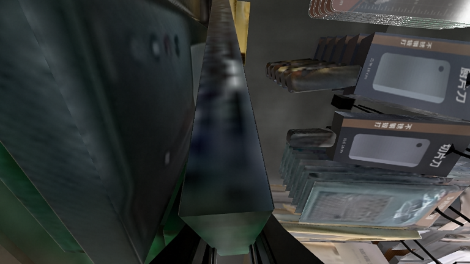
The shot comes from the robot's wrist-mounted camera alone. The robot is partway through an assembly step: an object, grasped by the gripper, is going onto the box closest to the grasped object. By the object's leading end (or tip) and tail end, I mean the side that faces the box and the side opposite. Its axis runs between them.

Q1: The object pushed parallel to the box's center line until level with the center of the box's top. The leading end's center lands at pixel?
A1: (198, 81)
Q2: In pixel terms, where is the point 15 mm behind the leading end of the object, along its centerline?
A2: (229, 81)
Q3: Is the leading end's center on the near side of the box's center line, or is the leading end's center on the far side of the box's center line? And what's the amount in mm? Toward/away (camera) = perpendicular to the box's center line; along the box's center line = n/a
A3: Can't tell exactly from this view: probably between 7.0 mm to the near side and 17.0 mm to the far side. A closer look or another angle would help.
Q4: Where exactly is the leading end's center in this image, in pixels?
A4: (215, 82)
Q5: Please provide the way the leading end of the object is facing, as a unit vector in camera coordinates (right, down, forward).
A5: [-1.00, 0.06, -0.03]
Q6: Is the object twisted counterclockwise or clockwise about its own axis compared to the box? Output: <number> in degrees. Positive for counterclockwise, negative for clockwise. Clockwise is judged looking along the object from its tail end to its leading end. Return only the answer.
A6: 19
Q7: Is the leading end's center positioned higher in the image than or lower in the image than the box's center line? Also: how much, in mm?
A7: Higher, 0.8 mm
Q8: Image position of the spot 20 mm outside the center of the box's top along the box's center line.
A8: (217, 83)
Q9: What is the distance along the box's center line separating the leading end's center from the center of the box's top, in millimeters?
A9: 18.1 mm
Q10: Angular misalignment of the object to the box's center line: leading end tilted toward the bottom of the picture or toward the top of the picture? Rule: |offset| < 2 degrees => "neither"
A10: Down
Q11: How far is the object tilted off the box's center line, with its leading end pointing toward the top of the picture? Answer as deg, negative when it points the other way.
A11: -7
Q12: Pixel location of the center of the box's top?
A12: (198, 81)
